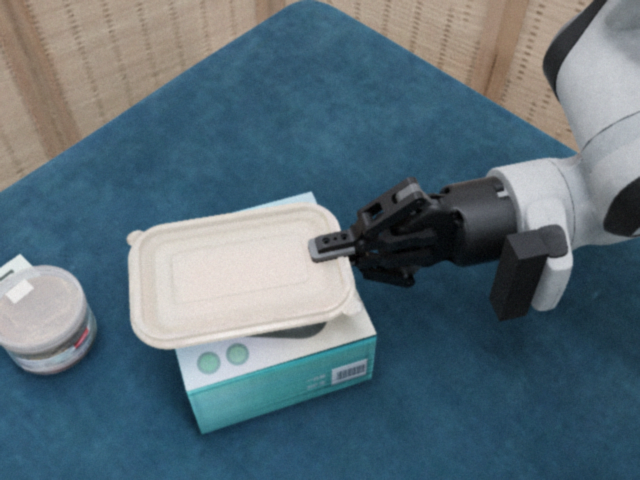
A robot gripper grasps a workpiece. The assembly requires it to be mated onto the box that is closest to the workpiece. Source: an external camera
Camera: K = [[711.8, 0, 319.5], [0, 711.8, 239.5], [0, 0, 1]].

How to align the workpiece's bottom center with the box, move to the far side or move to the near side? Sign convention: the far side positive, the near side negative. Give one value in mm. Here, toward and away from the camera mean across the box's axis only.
4.8
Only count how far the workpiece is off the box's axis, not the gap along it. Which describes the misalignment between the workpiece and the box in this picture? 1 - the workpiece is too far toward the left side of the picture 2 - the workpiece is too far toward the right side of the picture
1
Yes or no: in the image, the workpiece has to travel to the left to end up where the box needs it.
No
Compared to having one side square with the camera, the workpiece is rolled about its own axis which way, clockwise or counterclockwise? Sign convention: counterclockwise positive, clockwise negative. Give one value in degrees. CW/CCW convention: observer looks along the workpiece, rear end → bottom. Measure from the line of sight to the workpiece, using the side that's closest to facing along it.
-1.3
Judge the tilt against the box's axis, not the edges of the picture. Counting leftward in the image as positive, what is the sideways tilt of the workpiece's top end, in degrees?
2.1°
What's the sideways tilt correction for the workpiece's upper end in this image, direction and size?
Right, 2.1°
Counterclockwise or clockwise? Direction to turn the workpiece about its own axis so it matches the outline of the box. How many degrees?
8.9° counterclockwise
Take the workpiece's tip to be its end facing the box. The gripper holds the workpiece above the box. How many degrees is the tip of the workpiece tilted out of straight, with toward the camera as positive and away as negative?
+3.7°
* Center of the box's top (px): (255, 282)
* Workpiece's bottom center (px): (239, 271)
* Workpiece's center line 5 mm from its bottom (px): (239, 268)
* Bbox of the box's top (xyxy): [143, 190, 377, 394]
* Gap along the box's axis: 29.1 mm
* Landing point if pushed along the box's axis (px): (242, 289)
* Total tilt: 4.3°
